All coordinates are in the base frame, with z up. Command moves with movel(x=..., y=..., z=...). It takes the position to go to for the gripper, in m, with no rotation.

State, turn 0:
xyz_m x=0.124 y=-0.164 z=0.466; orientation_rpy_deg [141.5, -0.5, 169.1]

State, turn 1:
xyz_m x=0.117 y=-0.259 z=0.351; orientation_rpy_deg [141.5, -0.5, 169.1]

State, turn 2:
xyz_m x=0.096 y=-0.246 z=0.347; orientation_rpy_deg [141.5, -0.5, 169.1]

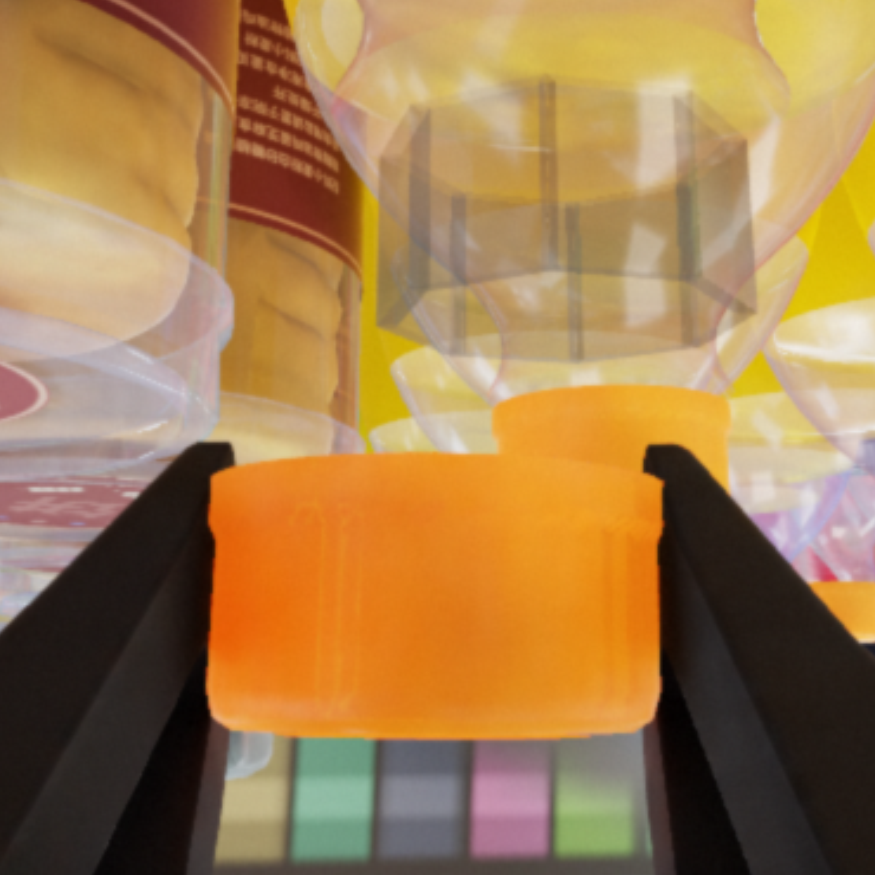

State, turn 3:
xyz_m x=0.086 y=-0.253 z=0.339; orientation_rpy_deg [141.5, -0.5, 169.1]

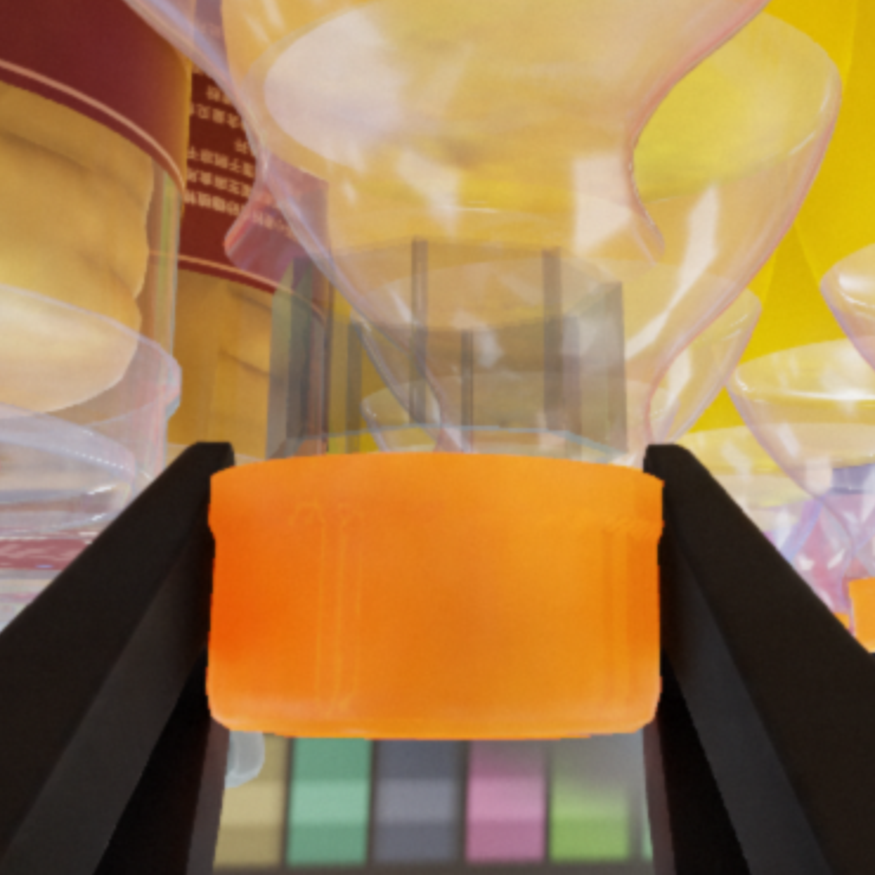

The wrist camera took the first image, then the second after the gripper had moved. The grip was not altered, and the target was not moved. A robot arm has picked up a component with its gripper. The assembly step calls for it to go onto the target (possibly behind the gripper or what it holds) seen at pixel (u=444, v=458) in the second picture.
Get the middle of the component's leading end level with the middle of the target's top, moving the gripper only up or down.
movel(x=0.086, y=-0.253, z=0.337)
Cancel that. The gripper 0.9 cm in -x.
movel(x=0.077, y=-0.253, z=0.339)
